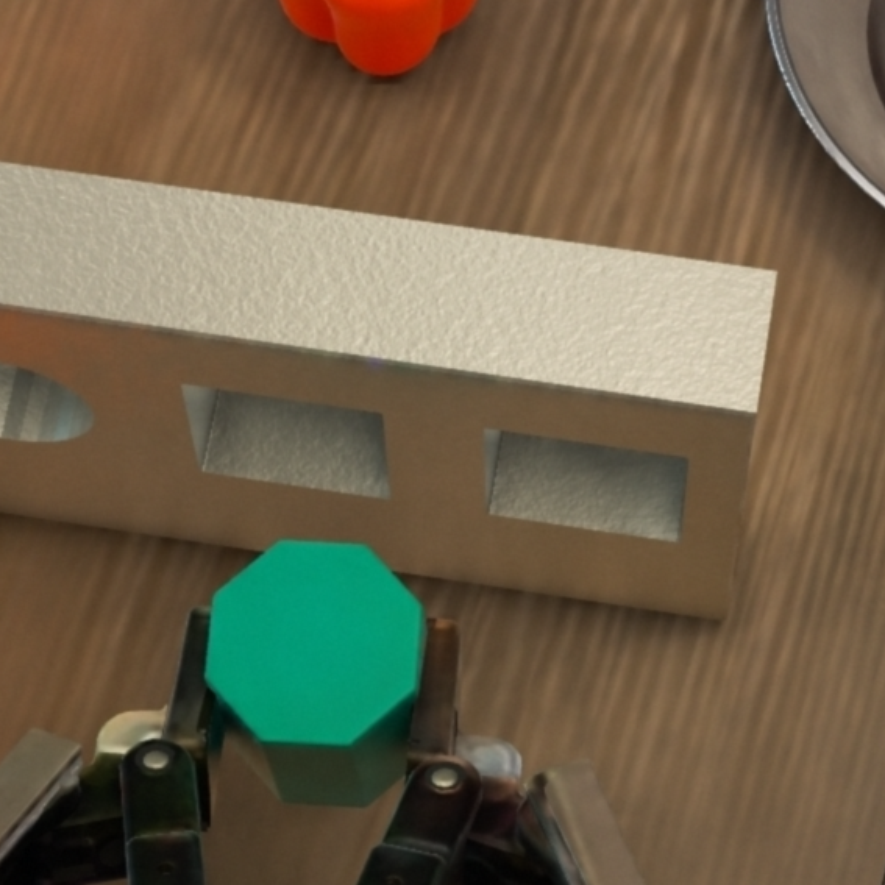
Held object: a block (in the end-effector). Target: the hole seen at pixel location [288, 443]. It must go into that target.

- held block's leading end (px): (332, 579)
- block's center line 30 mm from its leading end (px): (317, 740)
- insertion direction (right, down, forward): [0.17, -0.90, 0.40]
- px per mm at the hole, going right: 5.4
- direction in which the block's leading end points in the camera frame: [0.08, -0.93, 0.37]
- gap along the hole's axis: 30.8 mm
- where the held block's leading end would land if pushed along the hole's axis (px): (362, 423)

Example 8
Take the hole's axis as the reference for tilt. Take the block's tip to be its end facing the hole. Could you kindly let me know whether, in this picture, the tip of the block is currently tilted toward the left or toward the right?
The tip is tilted toward the left.

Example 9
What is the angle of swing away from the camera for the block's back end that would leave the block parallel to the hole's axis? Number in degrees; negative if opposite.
-2

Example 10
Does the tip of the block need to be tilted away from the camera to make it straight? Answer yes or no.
yes

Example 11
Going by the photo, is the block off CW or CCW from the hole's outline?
It's off 2° CCW.

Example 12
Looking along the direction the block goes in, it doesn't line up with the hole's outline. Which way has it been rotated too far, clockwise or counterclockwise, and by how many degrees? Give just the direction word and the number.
counterclockwise 2

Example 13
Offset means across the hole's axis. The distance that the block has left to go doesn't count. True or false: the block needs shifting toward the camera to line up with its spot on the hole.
False

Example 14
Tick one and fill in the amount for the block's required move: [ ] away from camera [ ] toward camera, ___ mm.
Away from camera, 16.3 mm

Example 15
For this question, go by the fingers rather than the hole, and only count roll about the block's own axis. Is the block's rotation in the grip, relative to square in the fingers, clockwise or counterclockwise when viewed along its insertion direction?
Counterclockwise

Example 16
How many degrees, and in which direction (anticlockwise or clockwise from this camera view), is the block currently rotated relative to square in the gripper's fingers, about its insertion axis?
2°, anticlockwise

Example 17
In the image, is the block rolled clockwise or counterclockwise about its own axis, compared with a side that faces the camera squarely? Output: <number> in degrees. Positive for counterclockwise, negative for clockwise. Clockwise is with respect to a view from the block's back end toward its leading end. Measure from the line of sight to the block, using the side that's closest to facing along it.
+6
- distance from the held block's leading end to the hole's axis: 20.7 mm
